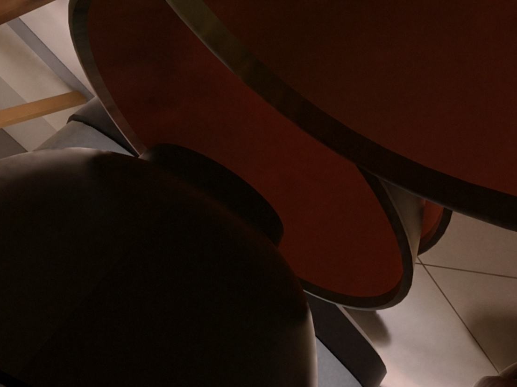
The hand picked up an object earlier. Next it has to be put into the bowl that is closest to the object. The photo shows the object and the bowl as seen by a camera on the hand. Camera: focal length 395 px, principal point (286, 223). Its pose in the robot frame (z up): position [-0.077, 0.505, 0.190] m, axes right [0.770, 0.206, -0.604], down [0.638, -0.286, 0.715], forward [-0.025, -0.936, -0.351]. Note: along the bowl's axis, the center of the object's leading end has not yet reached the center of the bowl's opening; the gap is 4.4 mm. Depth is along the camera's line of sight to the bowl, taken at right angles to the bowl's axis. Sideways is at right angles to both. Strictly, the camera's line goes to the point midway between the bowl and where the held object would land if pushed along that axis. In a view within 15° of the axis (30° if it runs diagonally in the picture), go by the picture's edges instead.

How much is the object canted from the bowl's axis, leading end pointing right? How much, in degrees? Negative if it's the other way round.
-9

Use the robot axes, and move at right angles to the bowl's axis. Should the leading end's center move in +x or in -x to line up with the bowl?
+x

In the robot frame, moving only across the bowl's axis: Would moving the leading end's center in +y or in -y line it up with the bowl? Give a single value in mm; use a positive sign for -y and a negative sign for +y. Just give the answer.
-6

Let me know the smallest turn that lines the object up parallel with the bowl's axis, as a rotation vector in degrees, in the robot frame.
[2, -10, 0]

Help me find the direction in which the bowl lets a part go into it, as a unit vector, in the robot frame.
[0.00, 0.00, -1.00]

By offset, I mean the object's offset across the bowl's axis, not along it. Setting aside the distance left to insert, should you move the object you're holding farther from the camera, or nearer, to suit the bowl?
Nearer
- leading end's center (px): (215, 197)
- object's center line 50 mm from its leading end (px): (120, 339)
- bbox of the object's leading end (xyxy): [147, 141, 285, 241]
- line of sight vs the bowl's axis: 71°
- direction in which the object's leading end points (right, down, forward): [0.45, -0.81, 0.38]
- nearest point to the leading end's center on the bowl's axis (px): (220, 194)
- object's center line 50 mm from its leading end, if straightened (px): (95, 322)
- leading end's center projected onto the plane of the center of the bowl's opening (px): (224, 188)
